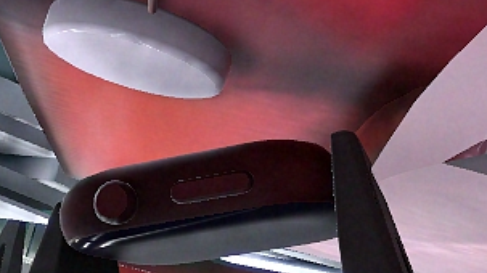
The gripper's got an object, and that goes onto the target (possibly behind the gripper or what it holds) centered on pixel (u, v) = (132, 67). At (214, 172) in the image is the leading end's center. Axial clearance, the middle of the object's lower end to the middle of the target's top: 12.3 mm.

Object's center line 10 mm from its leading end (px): (221, 233)
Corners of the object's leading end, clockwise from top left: (50, 174), (310, 124), (353, 171), (144, 207)
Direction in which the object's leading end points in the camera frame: [-0.12, -0.97, 0.23]
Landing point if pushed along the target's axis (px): (233, 101)
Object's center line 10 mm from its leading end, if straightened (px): (199, 232)
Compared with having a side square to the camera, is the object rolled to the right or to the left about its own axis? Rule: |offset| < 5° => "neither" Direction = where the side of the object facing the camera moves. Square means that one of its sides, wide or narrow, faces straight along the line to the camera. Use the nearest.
Left
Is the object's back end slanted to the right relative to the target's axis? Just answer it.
Yes
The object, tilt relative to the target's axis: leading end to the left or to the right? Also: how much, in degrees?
Left, 21°
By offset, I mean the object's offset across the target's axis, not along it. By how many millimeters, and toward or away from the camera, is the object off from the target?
3.1 mm away from the camera.
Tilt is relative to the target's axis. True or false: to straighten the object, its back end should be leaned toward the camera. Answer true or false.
false
